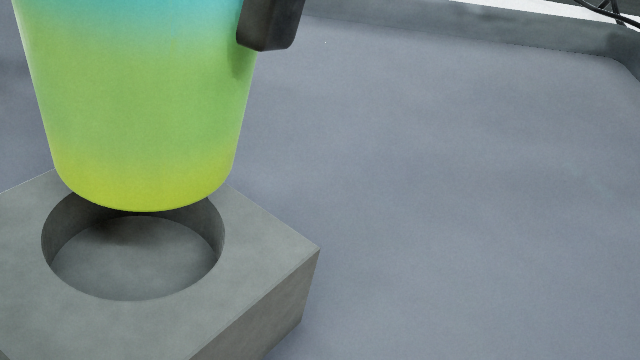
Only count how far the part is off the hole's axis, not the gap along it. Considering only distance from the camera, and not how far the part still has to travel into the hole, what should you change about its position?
Move it closer to the camera
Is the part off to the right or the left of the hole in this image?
The right
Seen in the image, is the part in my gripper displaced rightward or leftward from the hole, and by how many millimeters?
Rightward, 2.9 mm
